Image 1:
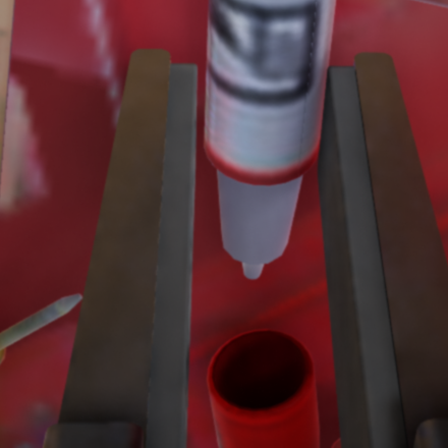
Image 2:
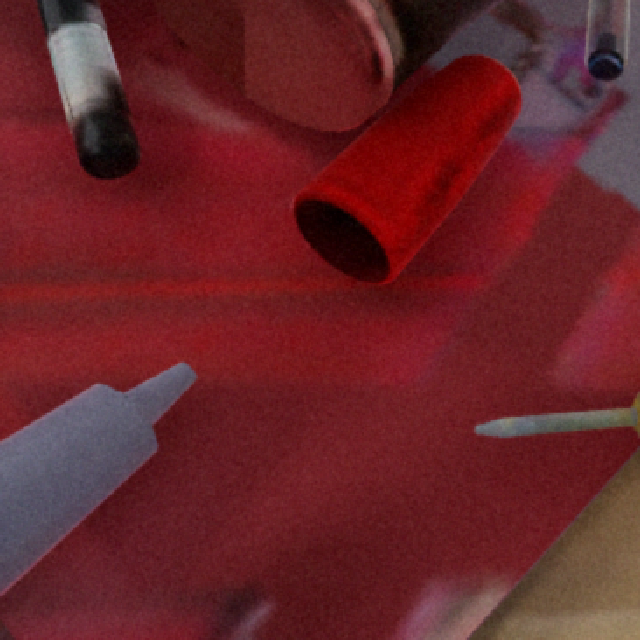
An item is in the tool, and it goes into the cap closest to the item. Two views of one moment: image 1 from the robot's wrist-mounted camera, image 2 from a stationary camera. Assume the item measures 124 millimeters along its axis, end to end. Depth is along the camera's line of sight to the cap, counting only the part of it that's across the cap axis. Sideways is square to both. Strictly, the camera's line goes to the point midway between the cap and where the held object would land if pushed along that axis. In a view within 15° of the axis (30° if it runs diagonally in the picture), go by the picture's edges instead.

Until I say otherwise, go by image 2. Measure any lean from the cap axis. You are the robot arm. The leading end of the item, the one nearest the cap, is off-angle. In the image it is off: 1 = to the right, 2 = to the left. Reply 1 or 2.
1

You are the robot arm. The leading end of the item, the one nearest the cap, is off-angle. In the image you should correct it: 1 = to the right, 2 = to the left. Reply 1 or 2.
2

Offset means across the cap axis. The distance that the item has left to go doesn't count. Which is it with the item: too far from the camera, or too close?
Too close to the camera, 2.3 mm.

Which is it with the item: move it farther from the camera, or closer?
Move it farther from the camera, 2.3 mm.

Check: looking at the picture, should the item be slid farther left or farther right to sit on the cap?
Farther right

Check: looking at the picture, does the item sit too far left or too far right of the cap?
Too far left

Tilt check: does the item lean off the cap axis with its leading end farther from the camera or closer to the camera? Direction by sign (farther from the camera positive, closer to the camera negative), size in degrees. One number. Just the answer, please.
0
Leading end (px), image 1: (252, 272)
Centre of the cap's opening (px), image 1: (260, 369)
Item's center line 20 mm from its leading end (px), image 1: (261, 168)
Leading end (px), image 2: (189, 370)
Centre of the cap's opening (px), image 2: (341, 241)
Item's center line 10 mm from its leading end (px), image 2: (95, 440)
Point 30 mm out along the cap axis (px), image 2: (146, 443)
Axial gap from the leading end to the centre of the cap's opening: 22.9 mm
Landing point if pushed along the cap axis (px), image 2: (334, 224)
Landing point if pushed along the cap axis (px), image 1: (264, 385)
